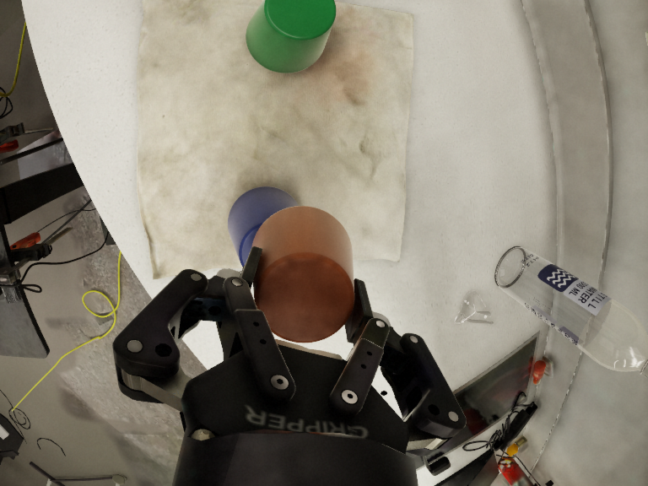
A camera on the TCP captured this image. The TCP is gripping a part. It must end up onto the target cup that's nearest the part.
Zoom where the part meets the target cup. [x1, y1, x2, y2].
[180, 140, 380, 340]
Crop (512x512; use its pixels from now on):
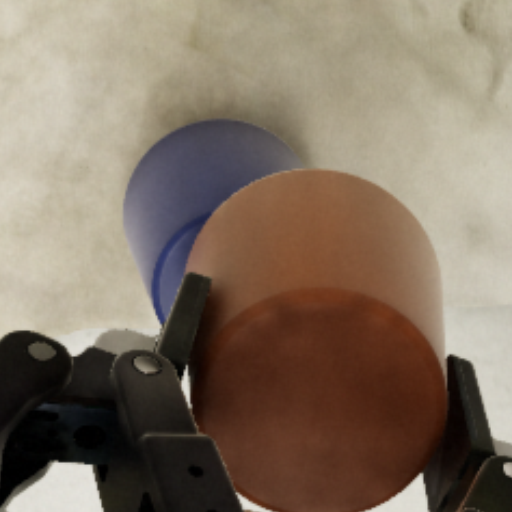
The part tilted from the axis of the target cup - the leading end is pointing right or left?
Right
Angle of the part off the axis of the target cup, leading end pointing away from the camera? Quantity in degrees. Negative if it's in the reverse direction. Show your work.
If it were straight, the part would be seen about 26° from end-on
It's seen about 17° from end-on
Its back end leans 26 - 17 = 9° towards the camera, so its leading end points away from the camera
So: +9
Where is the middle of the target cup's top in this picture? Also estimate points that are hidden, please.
(238, 291)
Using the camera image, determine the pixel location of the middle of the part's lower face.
(312, 296)
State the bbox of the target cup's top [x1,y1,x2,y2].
[154, 210, 321, 367]
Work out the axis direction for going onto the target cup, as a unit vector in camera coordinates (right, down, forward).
[-0.25, -0.35, 0.90]
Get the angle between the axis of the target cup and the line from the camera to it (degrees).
23
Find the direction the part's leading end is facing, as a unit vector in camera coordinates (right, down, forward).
[-0.09, -0.26, 0.96]
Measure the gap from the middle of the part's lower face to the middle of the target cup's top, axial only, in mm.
8.9
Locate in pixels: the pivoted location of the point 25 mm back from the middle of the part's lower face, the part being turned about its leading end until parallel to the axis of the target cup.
(329, 331)
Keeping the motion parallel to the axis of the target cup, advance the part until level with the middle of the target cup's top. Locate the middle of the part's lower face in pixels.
(307, 284)
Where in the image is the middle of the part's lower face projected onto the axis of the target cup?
(241, 303)
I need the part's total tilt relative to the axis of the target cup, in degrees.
11
